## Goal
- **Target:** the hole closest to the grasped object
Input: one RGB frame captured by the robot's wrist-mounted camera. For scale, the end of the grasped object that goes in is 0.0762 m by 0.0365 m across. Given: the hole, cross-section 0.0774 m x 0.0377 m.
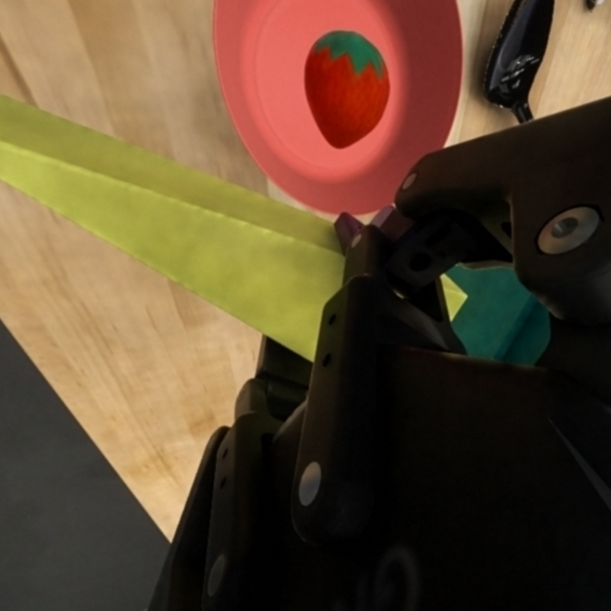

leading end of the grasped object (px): [410, 336]
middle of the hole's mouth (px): [529, 343]
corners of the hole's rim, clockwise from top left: [537, 284], [586, 309], [521, 401], [486, 369]
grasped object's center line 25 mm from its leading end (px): [371, 330]
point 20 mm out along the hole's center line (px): [512, 342]
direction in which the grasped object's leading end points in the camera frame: [0.85, 0.14, 0.51]
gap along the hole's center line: 109.3 mm
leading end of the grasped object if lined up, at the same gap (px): [411, 336]
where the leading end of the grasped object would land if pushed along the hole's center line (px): [529, 343]
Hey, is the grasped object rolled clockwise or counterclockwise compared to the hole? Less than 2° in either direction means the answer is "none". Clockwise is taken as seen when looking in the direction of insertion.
clockwise
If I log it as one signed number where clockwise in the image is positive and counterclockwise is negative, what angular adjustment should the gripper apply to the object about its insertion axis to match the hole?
-6°
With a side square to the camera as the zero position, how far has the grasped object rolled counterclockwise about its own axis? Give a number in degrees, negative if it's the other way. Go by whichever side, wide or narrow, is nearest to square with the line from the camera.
-34
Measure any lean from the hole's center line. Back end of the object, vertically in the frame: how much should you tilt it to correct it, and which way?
4°, down
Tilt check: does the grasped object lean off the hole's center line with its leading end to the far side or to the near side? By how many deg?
0°
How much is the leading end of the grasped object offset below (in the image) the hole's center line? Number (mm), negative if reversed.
-0.1
